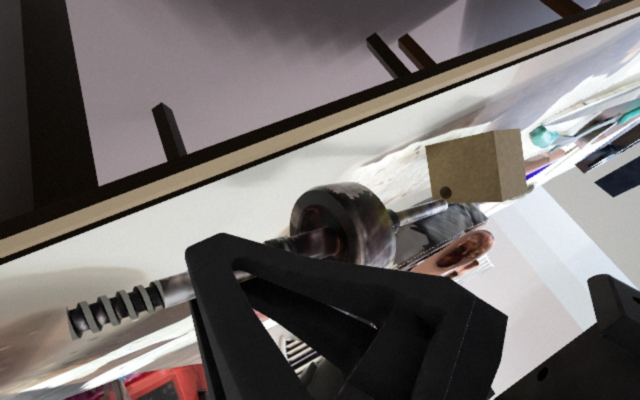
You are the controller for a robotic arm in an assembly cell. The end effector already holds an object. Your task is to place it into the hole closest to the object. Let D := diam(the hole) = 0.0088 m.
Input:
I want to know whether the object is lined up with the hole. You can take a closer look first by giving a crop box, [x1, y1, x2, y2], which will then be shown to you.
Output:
[400, 120, 500, 220]
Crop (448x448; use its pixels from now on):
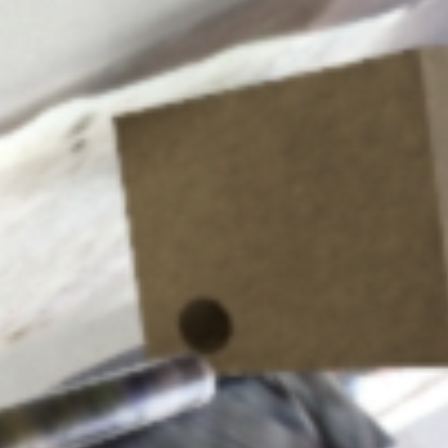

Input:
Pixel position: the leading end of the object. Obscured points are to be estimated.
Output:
(191, 379)

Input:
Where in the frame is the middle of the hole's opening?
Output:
(204, 325)

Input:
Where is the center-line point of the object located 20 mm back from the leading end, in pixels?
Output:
(117, 402)

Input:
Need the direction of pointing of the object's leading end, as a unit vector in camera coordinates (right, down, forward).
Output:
[0.76, -0.15, 0.63]

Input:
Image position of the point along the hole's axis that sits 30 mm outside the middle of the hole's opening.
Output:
(84, 359)

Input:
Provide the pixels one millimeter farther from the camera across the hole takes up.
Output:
5.9

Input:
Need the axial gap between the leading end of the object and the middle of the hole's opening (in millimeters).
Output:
14.8

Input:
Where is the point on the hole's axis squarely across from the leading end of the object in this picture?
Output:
(147, 341)

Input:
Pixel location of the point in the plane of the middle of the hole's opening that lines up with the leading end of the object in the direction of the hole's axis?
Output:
(247, 361)

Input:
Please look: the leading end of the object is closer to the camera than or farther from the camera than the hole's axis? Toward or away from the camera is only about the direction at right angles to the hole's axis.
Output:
closer

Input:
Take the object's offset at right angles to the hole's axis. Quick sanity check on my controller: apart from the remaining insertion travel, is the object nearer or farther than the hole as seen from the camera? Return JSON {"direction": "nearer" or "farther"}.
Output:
{"direction": "nearer"}

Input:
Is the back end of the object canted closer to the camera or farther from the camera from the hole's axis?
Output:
closer
